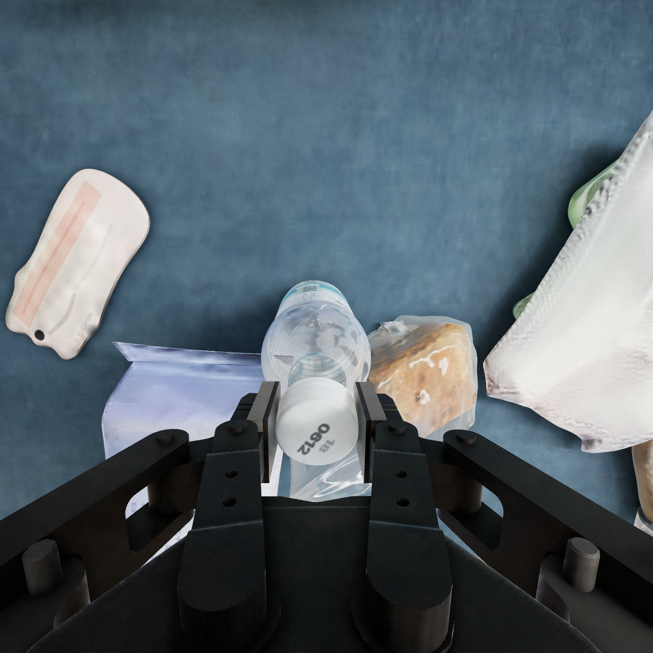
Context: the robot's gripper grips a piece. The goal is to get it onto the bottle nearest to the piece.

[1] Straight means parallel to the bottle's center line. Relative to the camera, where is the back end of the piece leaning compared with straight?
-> Away from the camera

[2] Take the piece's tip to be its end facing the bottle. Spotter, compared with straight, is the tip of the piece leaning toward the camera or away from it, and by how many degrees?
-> Toward the camera, 9°

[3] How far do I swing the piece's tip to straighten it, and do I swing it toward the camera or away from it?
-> 9°, away from the camera

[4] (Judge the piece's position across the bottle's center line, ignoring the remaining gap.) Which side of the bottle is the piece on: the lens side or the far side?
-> the far side

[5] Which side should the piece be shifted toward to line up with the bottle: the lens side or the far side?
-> the lens side

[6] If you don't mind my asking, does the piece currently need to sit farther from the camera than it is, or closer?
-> closer
